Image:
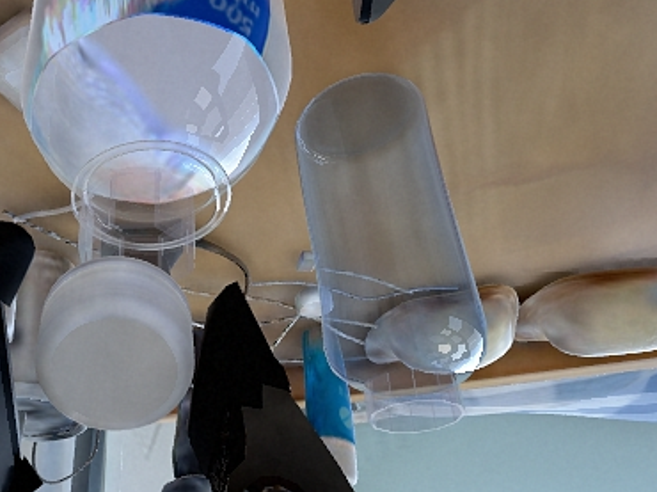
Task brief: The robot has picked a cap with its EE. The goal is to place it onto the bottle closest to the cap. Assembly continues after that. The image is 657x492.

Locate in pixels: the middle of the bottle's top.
(136, 259)
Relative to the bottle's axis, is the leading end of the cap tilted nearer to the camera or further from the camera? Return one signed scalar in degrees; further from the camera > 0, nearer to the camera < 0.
29
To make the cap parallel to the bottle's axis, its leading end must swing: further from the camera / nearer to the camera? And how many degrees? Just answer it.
29° nearer
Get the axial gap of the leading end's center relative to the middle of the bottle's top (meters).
0.0116
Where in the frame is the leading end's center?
(116, 323)
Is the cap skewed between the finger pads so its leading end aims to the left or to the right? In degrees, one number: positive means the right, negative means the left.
0
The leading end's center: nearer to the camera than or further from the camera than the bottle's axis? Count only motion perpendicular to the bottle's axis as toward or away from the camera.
Further
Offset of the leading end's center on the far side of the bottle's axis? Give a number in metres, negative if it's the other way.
0.0056
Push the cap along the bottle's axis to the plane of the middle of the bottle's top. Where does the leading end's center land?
(118, 274)
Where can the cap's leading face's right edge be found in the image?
(191, 325)
